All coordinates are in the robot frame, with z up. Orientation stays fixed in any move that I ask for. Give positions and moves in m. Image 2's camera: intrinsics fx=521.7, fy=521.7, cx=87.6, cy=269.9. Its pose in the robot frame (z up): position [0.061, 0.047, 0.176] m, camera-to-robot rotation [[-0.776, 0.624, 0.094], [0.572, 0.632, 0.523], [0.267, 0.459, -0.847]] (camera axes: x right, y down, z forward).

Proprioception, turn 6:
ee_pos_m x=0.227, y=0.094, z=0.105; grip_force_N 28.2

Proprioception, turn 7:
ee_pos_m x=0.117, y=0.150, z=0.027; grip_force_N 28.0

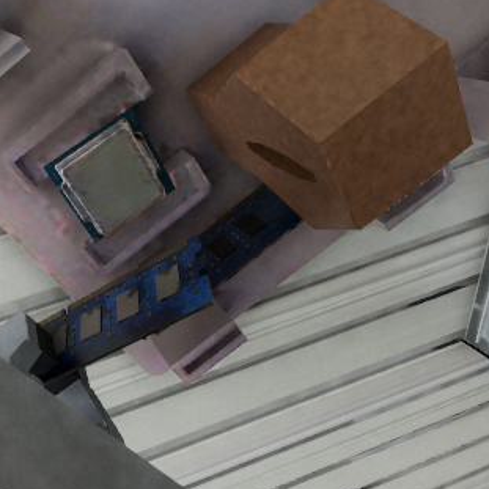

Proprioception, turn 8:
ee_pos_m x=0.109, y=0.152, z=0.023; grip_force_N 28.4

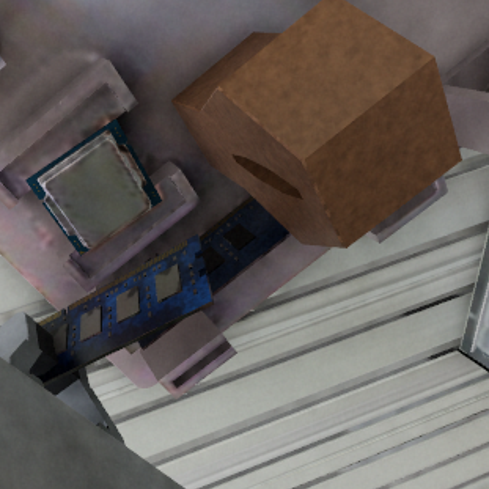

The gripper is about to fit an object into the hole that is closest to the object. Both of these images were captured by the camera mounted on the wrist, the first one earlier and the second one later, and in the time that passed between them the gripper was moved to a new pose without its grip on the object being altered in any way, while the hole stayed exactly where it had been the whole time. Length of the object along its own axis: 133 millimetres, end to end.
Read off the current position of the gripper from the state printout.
x=0.109, y=0.152, z=0.023
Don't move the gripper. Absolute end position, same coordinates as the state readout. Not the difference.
x=0.109, y=0.152, z=0.023
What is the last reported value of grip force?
28.4 N
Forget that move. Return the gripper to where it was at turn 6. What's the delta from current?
x=0.118, y=-0.058, z=0.082
